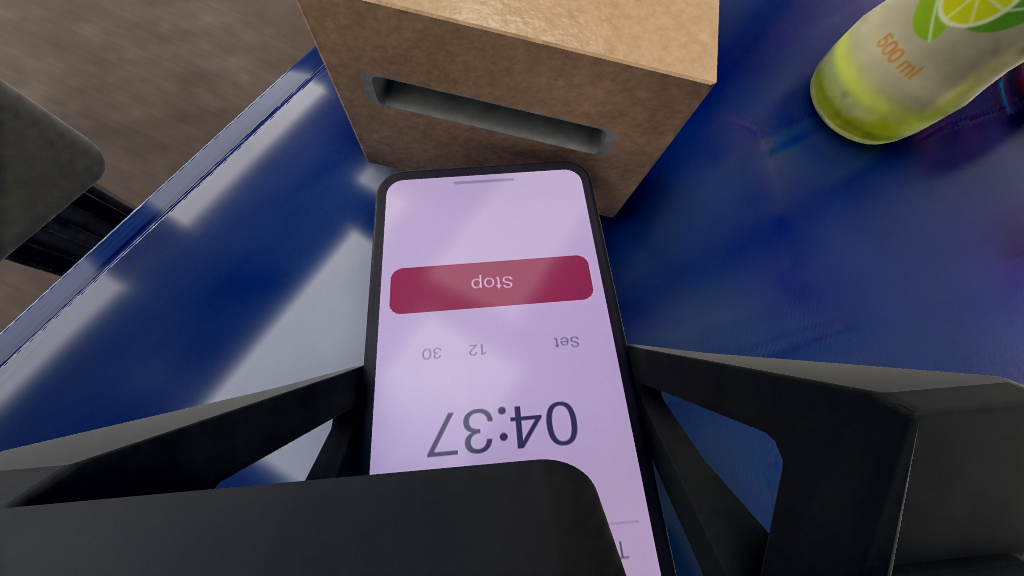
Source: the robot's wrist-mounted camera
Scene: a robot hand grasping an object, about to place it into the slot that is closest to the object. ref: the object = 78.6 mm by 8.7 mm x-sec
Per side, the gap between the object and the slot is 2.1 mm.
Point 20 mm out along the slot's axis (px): [477, 164]
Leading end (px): [484, 171]
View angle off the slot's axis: 49 degrees
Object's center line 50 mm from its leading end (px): [492, 291]
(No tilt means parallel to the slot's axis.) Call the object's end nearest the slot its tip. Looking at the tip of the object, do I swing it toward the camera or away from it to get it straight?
Toward
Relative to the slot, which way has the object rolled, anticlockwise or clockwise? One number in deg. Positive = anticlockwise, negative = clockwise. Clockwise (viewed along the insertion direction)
6
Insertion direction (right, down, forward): [0.19, -0.93, 0.30]
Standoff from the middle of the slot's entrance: 12 mm
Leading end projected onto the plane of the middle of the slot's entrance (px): [490, 144]
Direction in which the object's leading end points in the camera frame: [-0.09, -0.91, 0.40]
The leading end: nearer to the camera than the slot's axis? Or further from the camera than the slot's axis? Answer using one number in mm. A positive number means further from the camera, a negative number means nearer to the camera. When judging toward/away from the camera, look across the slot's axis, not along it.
14
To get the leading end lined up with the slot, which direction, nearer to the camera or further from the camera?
Nearer
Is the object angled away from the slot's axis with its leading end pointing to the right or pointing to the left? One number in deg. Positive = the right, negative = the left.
-14
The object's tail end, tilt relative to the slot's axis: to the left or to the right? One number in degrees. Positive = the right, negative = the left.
14
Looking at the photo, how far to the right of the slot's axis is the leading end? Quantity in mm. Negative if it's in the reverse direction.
3
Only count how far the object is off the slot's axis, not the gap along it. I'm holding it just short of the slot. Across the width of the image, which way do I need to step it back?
To the left.
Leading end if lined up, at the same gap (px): [482, 145]
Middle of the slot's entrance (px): [489, 117]
